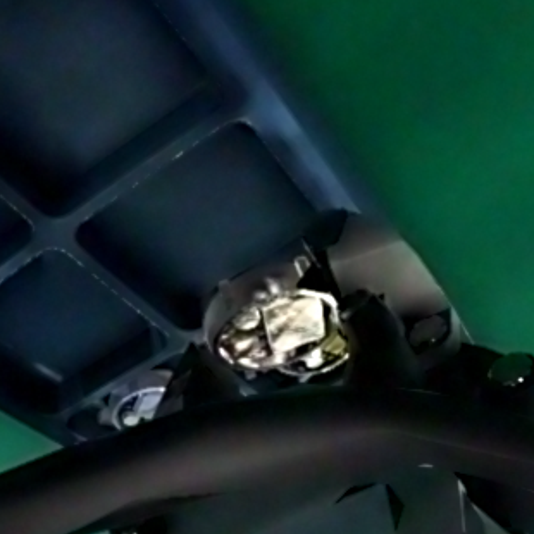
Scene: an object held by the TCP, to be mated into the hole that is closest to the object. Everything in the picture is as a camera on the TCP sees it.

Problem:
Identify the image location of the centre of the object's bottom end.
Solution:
(267, 304)
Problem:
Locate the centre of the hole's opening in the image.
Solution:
(210, 238)
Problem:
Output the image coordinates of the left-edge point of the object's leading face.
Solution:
(204, 325)
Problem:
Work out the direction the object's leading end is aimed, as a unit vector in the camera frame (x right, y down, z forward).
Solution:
[-0.31, -0.74, 0.60]
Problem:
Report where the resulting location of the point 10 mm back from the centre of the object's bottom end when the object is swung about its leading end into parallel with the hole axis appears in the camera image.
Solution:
(276, 331)
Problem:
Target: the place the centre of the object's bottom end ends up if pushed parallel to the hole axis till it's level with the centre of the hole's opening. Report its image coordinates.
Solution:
(243, 226)
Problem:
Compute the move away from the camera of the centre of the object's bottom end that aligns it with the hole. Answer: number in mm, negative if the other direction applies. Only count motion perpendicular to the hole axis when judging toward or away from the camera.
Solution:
1.0
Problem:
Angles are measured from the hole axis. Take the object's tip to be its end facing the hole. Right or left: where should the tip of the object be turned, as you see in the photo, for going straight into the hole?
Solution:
right
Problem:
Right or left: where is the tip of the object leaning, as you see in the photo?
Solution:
left
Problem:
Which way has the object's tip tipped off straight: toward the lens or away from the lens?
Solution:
Toward the lens, by 8°.
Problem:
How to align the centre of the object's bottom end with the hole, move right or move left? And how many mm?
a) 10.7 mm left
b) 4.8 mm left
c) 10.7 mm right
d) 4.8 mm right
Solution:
a
